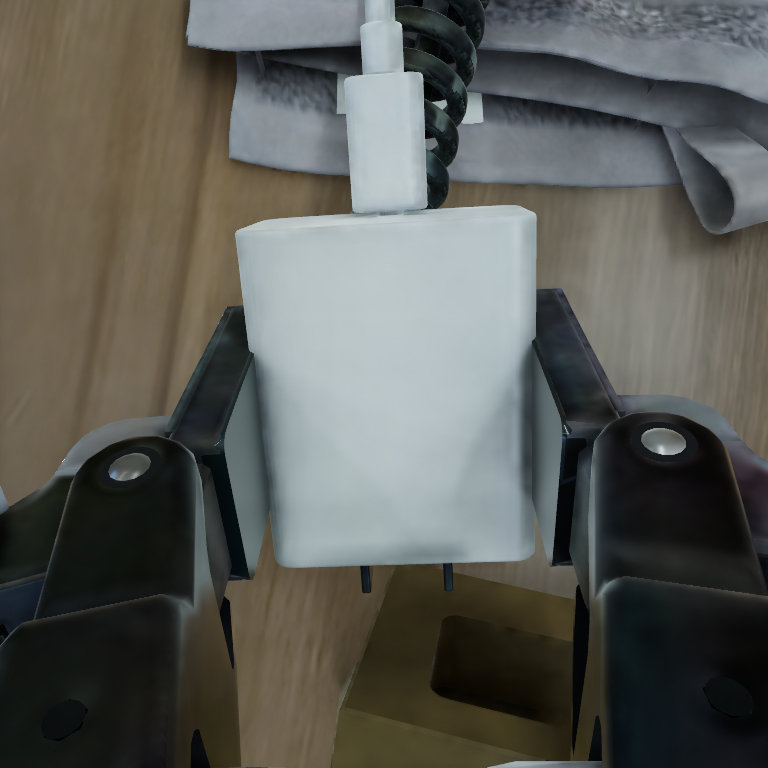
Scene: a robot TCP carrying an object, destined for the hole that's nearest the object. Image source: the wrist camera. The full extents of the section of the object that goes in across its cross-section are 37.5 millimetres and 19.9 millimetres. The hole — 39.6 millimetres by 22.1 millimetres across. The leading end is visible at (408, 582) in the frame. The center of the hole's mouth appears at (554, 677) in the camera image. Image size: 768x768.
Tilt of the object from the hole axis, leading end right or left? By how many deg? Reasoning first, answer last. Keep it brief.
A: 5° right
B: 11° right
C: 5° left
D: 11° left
Leading end at (408, 582)
50 mm back along its center line: (388, 261)
If it were straight, that would be at (459, 264)
The difference has a component of 66.6 px left
At about 7.23 px/mm, that's 66.6 / 7.23 = 9.2 mm
Its tail end leans asin(9.2 / 50) = 11° that way, so its leading end points right
So: B
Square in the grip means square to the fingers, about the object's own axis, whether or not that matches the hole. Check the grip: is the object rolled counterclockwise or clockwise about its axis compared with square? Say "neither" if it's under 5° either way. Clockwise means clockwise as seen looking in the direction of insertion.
neither
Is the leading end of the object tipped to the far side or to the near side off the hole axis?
far side
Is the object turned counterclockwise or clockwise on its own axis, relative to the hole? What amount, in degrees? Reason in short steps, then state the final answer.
Across its leading end, its midline runs from (363, 583) to (452, 580)
Matched to the hole, that would run from (364, 579) to (452, 584)
So it's rolled about 9° counterclockwise
So: counterclockwise, 9°
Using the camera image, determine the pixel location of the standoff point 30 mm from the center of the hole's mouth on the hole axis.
(594, 512)
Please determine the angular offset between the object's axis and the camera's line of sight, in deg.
57°
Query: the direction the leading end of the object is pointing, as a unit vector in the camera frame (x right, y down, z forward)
[0.06, 0.95, 0.29]
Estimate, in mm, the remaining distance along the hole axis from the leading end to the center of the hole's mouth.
14.1 mm
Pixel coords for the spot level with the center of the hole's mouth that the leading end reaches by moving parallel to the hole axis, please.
(395, 656)
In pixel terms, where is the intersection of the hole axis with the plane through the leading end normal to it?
(572, 603)
